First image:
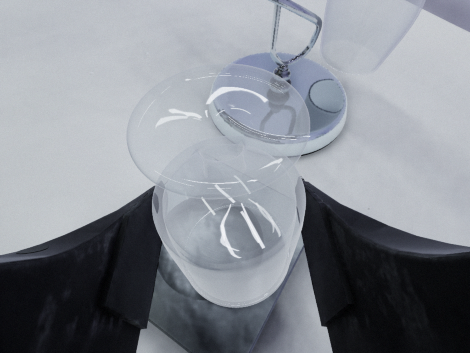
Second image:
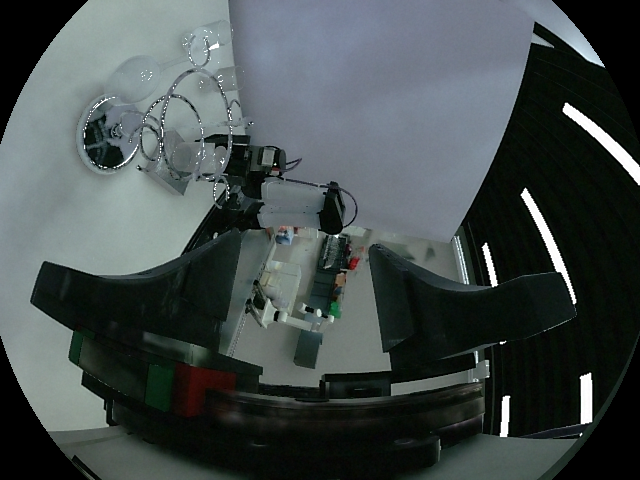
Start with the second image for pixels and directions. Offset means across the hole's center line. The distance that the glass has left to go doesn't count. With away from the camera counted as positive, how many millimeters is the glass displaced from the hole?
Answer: 7.6 mm
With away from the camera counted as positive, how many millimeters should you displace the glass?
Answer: -7.6 mm
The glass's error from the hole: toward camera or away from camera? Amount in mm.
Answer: Away from camera, 7.6 mm.
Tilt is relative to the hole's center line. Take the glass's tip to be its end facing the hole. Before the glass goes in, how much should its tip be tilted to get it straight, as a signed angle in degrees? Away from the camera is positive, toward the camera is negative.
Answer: -2°
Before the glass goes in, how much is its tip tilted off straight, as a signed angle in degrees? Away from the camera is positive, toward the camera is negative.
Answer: +2°
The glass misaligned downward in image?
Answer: No
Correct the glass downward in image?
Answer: Yes
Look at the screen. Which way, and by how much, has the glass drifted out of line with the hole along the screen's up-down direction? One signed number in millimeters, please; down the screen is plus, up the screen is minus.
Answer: -17.6 mm
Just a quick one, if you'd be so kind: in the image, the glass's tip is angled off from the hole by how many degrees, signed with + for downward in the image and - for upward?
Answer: -4°
